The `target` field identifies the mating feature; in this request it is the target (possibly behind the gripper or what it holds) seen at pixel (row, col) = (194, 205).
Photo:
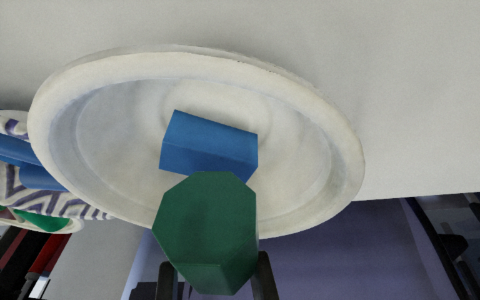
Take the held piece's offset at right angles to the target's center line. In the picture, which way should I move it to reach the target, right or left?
left

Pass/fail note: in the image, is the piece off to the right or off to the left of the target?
Off to the right

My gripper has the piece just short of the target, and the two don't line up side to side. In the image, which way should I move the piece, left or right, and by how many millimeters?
Left, 8 mm

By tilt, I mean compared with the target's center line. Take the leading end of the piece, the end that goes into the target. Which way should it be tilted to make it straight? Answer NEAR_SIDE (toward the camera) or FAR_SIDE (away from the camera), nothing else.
NEAR_SIDE

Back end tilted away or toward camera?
toward

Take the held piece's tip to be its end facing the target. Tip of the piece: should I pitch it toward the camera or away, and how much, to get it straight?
Toward, 5°

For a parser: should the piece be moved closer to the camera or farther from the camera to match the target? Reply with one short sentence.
It should be moved farther from the camera.

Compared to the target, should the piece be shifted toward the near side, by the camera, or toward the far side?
Toward the far side, 7 mm.

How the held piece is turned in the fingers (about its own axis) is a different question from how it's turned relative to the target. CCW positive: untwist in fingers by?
-12°

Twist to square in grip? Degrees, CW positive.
+12°
